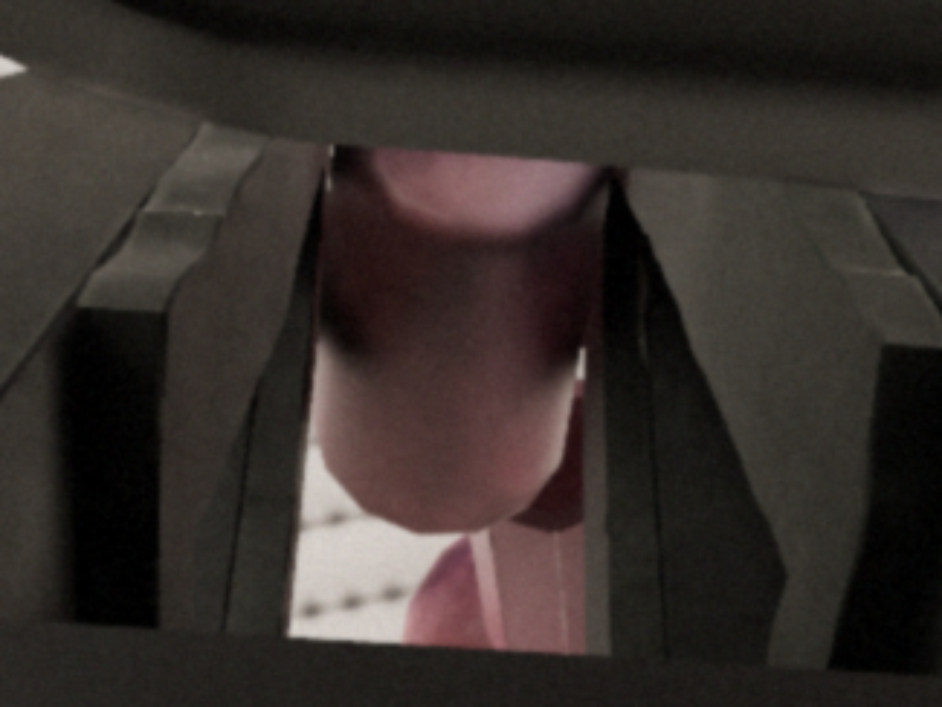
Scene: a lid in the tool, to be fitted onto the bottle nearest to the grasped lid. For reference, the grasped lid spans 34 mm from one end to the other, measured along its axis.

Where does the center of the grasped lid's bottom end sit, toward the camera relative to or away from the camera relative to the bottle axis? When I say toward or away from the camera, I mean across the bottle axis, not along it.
toward

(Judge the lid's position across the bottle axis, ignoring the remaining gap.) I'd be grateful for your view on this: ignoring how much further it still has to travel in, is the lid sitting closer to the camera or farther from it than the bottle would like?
closer

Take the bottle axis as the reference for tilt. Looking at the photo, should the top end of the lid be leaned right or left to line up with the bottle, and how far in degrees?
Left, 8°

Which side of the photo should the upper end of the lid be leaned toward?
The left.

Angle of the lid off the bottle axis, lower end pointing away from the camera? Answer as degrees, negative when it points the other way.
2

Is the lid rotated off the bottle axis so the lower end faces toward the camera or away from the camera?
away
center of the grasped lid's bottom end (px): (439, 421)
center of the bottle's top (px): (548, 449)
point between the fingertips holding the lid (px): (469, 59)
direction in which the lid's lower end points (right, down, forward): [-0.07, 0.54, 0.84]
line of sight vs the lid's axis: 27 degrees
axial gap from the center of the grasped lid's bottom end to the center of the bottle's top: 9.7 mm
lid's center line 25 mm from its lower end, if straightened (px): (398, 195)
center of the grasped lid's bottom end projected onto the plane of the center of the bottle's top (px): (452, 491)
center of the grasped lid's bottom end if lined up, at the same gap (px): (542, 377)
